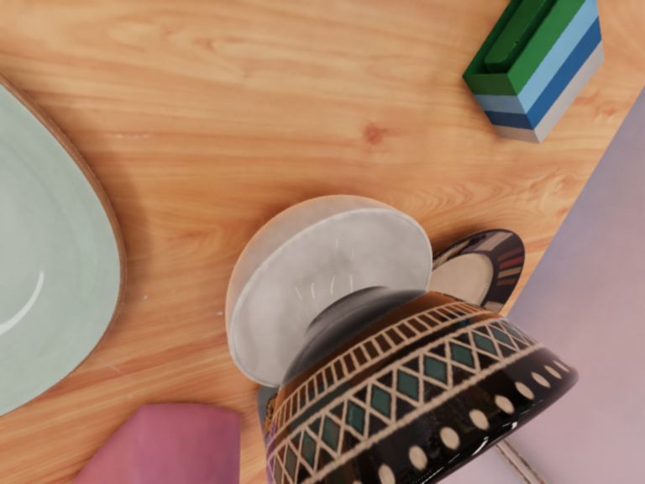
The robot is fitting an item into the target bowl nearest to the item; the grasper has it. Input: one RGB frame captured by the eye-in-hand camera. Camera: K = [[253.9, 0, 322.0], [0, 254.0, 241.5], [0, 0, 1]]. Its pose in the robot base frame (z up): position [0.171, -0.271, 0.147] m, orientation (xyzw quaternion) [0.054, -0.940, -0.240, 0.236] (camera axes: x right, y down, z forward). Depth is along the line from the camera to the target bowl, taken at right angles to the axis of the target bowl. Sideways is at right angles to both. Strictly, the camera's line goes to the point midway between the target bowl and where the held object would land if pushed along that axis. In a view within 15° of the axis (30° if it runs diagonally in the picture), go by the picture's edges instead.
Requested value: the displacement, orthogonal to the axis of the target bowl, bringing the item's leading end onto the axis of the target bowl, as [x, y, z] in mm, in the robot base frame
[-0.4, 0.2, 0.0]

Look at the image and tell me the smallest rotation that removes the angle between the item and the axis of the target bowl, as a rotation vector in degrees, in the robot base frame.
[11, 2, 0]

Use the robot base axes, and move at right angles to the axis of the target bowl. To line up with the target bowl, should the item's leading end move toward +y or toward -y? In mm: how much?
0.2 mm +y

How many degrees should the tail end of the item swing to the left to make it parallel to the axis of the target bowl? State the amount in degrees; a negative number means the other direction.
-6

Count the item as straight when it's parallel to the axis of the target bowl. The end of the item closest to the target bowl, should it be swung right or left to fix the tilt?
It should be swung left.

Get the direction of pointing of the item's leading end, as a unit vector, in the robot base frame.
[0.03, -0.19, -0.98]

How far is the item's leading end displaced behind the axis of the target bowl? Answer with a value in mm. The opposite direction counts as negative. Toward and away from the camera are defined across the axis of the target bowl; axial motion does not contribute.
-0.4

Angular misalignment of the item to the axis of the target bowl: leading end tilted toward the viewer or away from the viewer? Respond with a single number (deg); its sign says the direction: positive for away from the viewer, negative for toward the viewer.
-10

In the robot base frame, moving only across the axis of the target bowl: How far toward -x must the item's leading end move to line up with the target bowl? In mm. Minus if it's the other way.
0.4
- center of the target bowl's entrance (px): (345, 312)
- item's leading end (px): (351, 320)
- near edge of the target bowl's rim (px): (295, 241)
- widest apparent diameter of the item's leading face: 107 px
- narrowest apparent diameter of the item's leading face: 46 px
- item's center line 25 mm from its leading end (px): (378, 368)
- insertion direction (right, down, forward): [-0.42, -0.48, 0.77]
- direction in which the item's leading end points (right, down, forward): [-0.39, -0.64, 0.66]
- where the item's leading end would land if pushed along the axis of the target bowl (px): (345, 312)
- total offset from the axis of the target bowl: 0.5 mm
